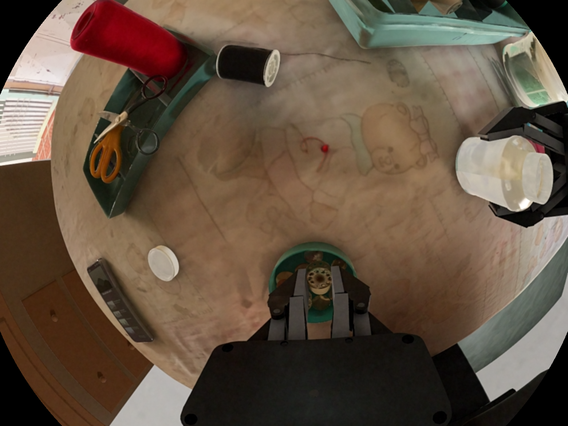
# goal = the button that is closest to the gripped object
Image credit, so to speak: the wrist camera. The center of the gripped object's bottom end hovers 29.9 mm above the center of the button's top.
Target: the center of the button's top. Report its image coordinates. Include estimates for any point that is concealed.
[313, 255]
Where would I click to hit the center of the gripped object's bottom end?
[318, 271]
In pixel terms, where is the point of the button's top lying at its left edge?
[303, 256]
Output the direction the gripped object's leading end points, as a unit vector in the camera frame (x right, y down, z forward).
[0.12, -0.33, 0.94]
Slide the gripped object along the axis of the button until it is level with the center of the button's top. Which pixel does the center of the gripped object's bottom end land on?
[318, 255]
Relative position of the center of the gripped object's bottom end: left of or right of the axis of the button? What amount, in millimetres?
4 mm right
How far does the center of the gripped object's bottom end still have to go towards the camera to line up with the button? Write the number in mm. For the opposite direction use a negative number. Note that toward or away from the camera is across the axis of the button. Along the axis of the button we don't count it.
-1
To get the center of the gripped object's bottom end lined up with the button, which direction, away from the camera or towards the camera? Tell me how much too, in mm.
1 mm away
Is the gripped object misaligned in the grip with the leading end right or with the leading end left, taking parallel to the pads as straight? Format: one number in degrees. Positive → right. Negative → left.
0.0
